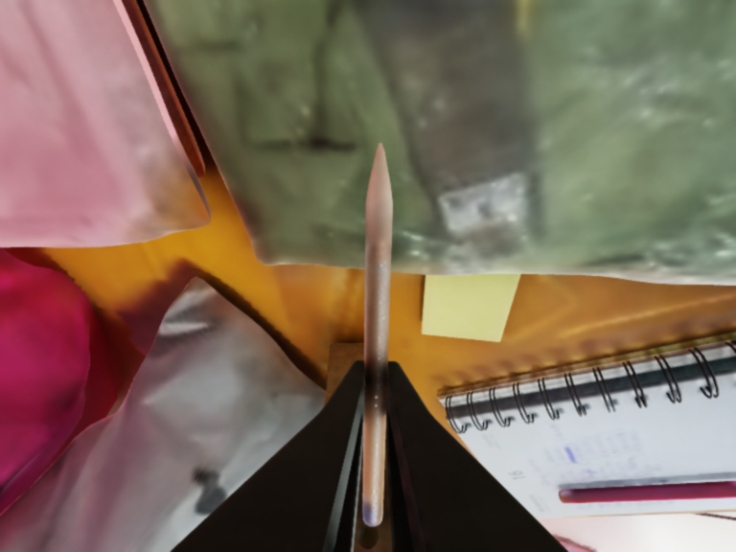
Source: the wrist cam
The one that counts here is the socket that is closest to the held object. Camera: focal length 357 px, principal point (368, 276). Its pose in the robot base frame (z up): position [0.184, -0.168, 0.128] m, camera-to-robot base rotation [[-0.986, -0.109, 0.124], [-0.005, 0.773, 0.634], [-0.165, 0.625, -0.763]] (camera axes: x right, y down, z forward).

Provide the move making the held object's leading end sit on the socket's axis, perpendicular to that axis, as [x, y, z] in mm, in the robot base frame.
[1.2, 0.0, 3.7]

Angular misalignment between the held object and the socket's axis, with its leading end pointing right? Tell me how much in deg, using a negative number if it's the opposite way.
-1.0

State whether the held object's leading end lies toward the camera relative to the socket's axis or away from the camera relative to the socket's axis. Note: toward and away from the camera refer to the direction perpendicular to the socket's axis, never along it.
away

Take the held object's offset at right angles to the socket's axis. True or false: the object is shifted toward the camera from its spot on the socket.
False

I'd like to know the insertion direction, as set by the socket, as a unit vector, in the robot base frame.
[-0.01, 1.00, 0.00]

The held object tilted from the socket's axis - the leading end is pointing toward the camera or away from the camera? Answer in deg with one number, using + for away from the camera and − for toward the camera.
-22.1

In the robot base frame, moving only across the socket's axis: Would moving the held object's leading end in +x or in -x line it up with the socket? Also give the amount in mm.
+x, 1.2 mm

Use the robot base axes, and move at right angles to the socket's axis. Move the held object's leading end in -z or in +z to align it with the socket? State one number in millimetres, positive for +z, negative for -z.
3.7

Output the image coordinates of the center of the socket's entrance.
(367, 534)

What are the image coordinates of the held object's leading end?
(372, 520)

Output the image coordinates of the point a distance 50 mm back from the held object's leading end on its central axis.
(375, 400)

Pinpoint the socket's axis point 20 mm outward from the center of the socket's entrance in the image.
(367, 515)

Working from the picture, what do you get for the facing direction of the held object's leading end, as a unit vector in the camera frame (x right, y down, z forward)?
[-0.01, 0.96, 0.29]

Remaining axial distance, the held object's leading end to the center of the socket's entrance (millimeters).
Can't tell exactly when looking along the axis: about 0 to 6 mm. A look from the side would settle it.

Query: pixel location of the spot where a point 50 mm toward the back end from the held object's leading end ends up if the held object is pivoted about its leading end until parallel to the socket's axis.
(373, 456)

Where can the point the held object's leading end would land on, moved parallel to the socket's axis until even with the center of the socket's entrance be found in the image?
(372, 523)
